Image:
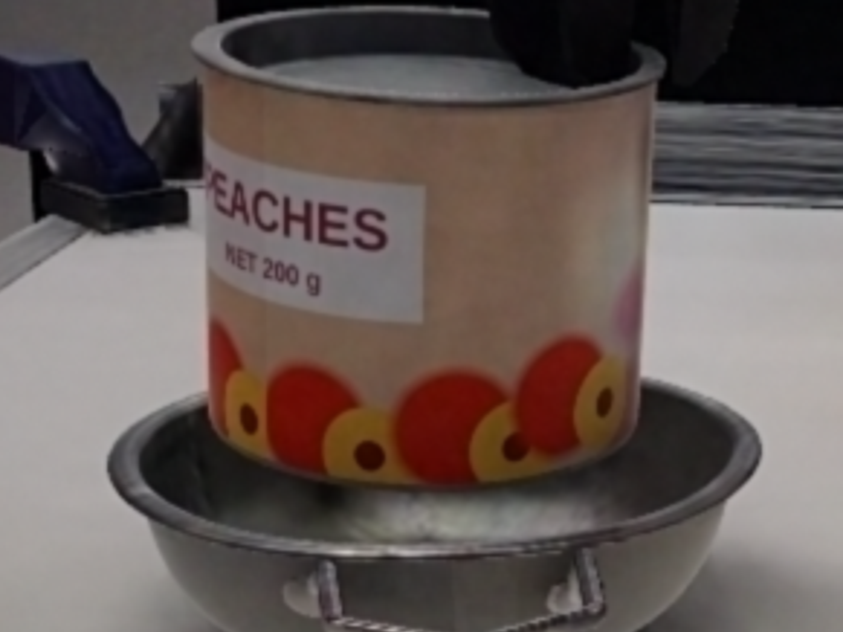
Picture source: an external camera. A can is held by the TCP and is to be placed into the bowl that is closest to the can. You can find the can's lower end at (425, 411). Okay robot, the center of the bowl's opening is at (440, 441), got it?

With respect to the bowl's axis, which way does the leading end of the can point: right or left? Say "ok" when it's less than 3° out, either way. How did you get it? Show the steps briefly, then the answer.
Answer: Leading end at (425, 411)
50 mm back along its center line: (433, 85)
If it were straight, that would be at (419, 80)
The difference has a component of 13.1 px right
At about 7.0 px/mm, that's 13.1 / 7.0 = 1.9 mm
Its rear end leans asin(1.9 / 50) = 2° that way, so its leading end points left
Answer: ok
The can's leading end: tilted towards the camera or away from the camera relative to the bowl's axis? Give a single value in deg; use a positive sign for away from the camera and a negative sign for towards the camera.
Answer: 4
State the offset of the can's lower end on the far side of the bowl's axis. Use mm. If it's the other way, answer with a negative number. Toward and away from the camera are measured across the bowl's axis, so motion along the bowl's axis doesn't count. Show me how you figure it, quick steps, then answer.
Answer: Leading end at (425, 411), bowl at (440, 441)
Gap along the axis ≈ 6.4 mm
Pushed straight in, it lands at (426, 451)
Its miss has a component of 9.8 px towards the camera
Scale that way ≈ 2.02 px/mm
Offset = 9.8 / 2.02 = 4.9 mm
Answer: -4.9
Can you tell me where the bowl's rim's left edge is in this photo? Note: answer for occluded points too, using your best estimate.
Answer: (134, 448)
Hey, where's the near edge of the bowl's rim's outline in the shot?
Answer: (442, 545)
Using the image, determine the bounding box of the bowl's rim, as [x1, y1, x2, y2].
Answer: [137, 361, 728, 543]
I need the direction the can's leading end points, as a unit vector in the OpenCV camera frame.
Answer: [-0.06, 0.95, 0.32]
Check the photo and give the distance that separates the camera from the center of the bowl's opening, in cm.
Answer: 36.0 cm
